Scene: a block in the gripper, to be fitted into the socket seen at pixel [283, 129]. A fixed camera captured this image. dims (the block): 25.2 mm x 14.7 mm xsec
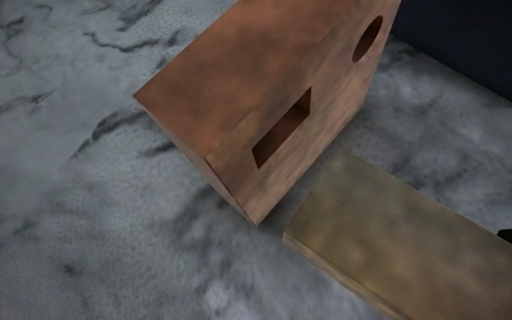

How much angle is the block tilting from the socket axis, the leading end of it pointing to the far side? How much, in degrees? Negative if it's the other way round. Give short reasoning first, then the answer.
If it were straight, the block would be seen about 82° from end-on
It's seen about 86° from end-on
Its tail end leans 86 - 82 = 4° to the far side, so its leading end points to the near side
=> -4

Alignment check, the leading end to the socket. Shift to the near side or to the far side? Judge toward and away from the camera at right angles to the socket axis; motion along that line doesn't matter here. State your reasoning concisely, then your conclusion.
Leading end at (310, 195), socket at (283, 129)
Gap along the axis ≈ 22.7 mm
Pushed straight in, it lands at (245, 144)
Its miss has a component of 21.9 px to the near side
Scale that way ≈ 1.17 px/mm
Offset = 21.9 / 1.17 = 18.7 mm
=> Far side

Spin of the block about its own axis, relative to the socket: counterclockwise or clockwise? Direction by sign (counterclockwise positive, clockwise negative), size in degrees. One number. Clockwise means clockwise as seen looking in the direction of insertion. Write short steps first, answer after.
Across its leading end, its midline runs from (282, 236) to (335, 158)
Matched to the socket, that would run from (282, 237) to (335, 156)
So it's rolled about 5° clockwise
=> -5

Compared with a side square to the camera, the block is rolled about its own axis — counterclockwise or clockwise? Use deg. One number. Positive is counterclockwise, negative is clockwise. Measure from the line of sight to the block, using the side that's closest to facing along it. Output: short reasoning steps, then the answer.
Across its leading end, its midline runs from (282, 236) to (335, 158)
Square to the camera, that would run from (283, 237) to (337, 153)
So it's rolled about 19° clockwise
=> -19

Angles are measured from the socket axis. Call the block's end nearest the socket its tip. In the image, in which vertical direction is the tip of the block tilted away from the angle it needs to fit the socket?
Down

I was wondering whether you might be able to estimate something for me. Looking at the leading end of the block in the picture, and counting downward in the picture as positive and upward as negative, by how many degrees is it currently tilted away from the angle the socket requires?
+6°
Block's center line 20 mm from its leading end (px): (383, 242)
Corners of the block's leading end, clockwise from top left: (341, 145), (330, 169), (281, 242), (283, 230)
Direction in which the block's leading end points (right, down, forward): [-0.81, -0.52, 0.28]
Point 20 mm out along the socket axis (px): (332, 165)
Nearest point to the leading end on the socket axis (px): (339, 171)
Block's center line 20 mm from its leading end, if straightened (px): (379, 250)
